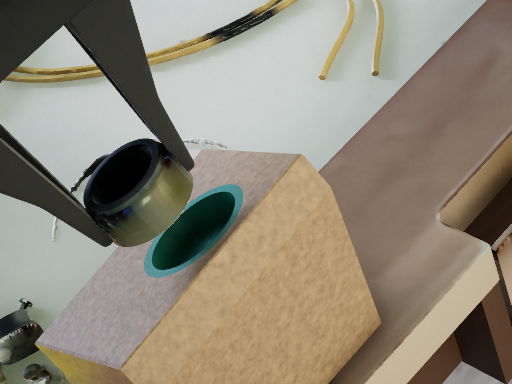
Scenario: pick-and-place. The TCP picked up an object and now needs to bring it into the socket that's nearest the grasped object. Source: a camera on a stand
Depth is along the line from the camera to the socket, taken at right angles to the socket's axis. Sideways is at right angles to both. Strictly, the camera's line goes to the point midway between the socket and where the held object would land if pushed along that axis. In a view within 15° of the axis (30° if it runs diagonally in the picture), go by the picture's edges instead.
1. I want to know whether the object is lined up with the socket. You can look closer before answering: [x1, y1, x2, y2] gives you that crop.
[40, 160, 260, 380]
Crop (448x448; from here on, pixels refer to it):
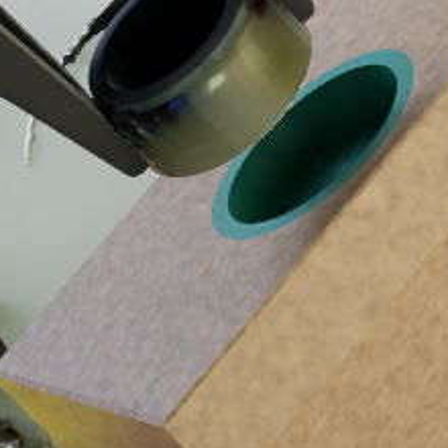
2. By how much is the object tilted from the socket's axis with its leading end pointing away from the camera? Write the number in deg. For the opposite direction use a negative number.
9
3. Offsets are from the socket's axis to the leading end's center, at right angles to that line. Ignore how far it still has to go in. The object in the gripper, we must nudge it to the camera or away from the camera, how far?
Away from the camera, 7.9 mm.
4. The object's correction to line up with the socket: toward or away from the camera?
Away
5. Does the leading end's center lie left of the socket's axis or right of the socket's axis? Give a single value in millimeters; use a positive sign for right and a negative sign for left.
-4.9
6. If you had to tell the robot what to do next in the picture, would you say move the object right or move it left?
I'd say move it right.
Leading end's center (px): (229, 97)
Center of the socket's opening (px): (311, 143)
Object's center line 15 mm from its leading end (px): (174, 40)
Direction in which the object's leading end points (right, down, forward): [0.56, 0.63, 0.54]
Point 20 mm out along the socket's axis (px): (237, 62)
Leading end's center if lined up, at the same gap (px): (239, 64)
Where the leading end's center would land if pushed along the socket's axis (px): (302, 176)
